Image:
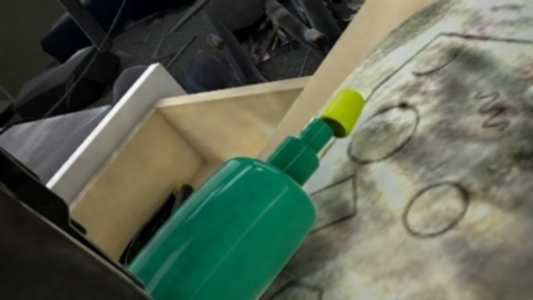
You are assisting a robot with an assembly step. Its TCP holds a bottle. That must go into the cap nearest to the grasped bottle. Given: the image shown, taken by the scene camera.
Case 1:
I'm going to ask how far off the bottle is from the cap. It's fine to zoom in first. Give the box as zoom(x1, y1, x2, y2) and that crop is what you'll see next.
zoom(260, 70, 370, 180)
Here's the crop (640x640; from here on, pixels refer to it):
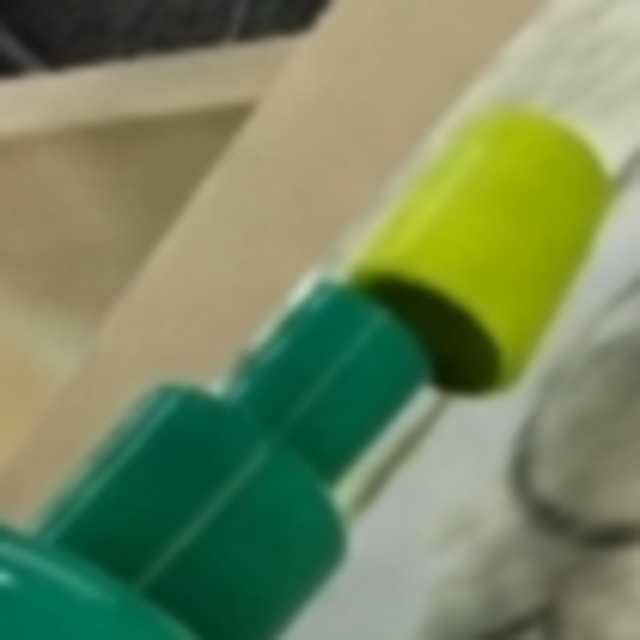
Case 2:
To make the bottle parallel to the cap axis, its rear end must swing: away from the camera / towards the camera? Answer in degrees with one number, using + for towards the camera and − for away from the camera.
10
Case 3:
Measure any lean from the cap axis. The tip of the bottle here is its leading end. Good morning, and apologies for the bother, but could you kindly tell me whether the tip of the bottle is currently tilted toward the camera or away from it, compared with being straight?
Toward
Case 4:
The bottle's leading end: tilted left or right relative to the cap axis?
Right
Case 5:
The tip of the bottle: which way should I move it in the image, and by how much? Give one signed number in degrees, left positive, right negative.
7°
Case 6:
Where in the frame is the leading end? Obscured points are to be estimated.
(372, 332)
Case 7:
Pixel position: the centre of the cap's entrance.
(427, 336)
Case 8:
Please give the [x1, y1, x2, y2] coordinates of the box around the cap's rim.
[353, 279, 502, 392]
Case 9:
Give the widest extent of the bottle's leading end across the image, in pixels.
148 px
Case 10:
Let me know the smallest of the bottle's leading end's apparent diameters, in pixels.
51 px
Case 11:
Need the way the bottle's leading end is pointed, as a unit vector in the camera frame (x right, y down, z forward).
[0.64, -0.72, 0.27]
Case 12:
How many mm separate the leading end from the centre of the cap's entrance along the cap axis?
2 mm
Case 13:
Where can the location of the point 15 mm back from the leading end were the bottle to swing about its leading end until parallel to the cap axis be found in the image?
(245, 525)
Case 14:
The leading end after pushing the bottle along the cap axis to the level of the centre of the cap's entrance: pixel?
(389, 305)
